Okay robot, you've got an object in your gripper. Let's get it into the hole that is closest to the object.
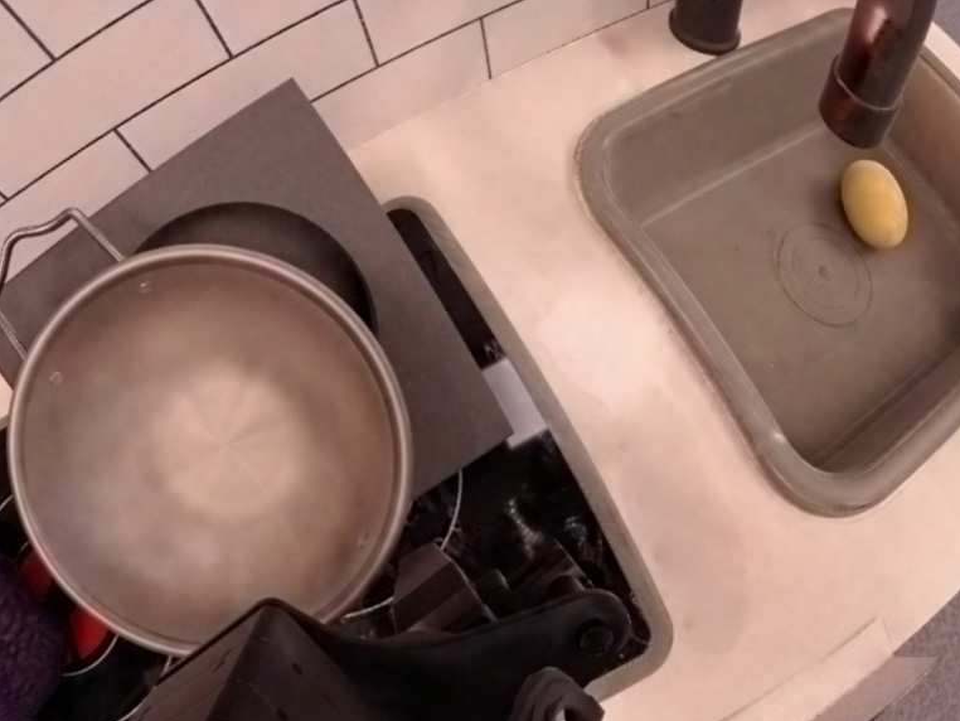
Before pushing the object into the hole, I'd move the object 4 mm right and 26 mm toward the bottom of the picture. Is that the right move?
Not yet. That move goes the wrong way. Swing the object's tail end 11° right and 10° toward the bottom of the picture, pivoting on its leading end. Move the object 4 mm right and 26 mm toward the top of the picture. Then push it straight in.
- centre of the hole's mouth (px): [240, 341]
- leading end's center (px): [224, 444]
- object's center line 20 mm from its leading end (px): [204, 455]
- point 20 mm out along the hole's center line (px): [237, 355]
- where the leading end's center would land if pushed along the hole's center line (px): [226, 432]
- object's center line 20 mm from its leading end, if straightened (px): [219, 470]
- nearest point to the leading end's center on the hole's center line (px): [239, 348]
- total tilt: 15°
